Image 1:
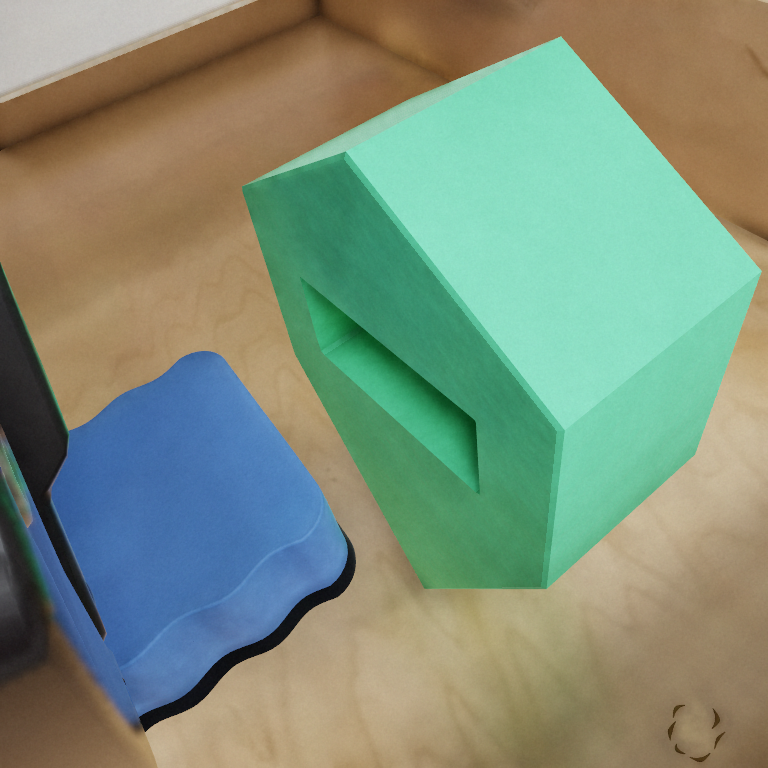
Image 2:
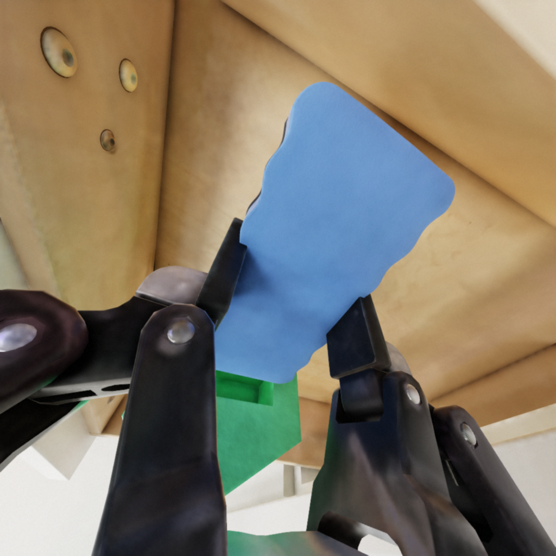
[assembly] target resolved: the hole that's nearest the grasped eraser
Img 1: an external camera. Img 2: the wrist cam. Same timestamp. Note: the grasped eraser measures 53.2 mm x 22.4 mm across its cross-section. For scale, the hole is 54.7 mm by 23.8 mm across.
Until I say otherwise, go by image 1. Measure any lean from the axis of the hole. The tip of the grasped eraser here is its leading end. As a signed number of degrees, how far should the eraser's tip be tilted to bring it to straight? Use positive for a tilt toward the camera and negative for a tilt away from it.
-8°
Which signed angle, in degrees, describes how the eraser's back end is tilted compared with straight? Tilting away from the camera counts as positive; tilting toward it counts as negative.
+8°
